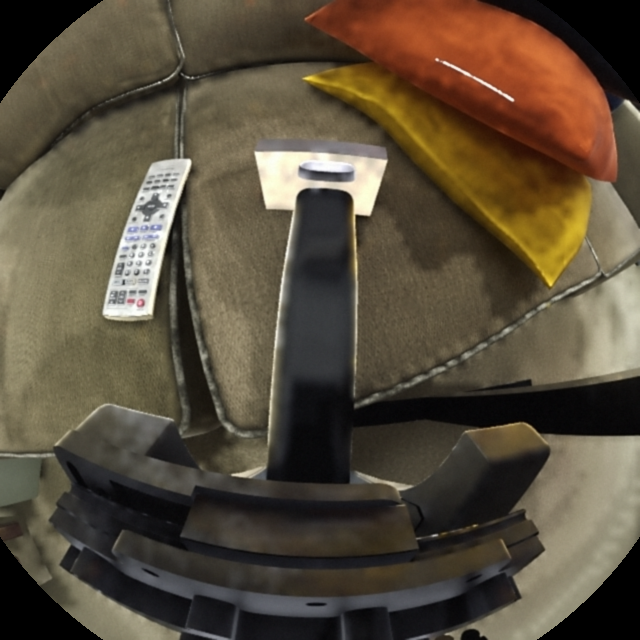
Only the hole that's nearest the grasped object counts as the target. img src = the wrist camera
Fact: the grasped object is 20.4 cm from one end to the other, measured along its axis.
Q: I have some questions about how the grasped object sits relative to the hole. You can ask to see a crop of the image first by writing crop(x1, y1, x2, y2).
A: crop(150, 110, 500, 460)
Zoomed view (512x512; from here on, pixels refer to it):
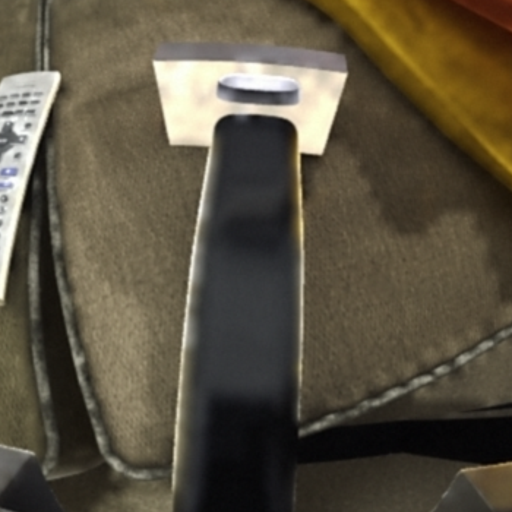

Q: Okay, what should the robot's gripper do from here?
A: Shift the grasped object 7 mm toward the viewer. Then slide it straight in.

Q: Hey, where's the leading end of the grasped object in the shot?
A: [256, 123]

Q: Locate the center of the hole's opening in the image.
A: [258, 90]

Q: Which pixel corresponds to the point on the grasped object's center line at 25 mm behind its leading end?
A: [254, 161]

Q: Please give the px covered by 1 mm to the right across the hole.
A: 1.9

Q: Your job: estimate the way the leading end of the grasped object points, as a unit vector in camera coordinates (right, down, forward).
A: [0.06, -0.97, 0.25]

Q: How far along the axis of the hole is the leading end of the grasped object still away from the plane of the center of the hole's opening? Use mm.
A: 17 mm

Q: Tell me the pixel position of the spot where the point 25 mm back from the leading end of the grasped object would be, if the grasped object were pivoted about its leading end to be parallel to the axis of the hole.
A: [253, 161]

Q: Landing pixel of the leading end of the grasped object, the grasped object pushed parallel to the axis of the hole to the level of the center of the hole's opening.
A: [258, 100]
